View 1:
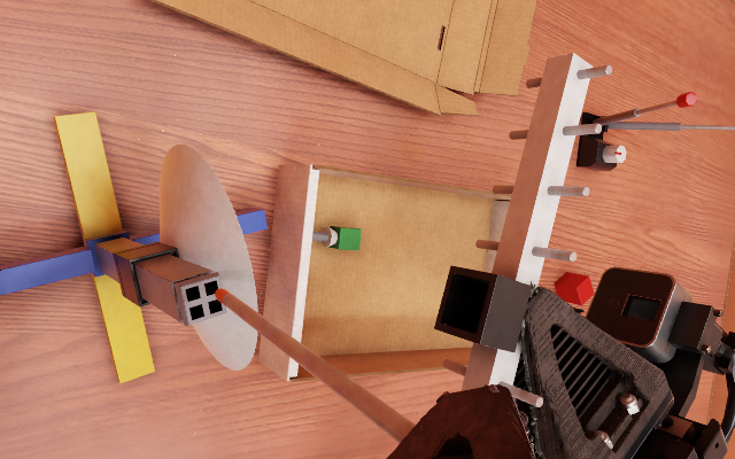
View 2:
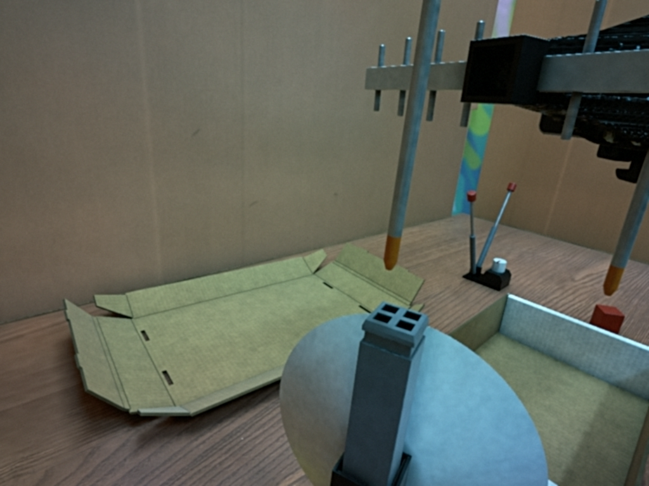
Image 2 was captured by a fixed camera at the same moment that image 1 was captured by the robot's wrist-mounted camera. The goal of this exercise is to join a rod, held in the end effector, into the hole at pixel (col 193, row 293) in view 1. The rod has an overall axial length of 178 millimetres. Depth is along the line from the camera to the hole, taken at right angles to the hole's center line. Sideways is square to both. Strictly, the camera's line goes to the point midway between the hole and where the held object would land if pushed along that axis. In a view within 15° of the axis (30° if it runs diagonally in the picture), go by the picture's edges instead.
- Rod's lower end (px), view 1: (218, 292)
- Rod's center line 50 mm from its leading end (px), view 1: (259, 323)
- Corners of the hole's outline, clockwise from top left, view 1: (185, 289), (198, 285), (200, 298), (187, 302)
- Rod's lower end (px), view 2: (388, 269)
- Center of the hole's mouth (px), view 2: (382, 318)
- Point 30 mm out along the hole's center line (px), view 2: (393, 242)
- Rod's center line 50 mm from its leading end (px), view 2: (411, 130)
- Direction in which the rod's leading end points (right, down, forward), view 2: [-0.07, 0.91, 0.40]
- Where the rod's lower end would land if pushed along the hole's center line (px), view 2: (383, 309)
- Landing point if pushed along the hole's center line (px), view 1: (205, 285)
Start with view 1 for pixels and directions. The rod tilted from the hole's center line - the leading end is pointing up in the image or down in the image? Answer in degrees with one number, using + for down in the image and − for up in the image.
-3
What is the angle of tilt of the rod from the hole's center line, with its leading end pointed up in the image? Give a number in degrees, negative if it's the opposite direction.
3
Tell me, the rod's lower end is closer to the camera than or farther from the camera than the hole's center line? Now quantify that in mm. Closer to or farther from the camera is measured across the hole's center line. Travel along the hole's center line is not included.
Farther, 3.0 mm
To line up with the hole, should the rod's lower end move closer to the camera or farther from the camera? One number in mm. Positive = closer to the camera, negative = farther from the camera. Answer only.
3.0
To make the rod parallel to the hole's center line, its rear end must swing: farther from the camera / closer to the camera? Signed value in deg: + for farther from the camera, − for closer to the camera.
1
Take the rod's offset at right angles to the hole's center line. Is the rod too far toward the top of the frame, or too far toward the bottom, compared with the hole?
Too far toward the top
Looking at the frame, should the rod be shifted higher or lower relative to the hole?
Lower
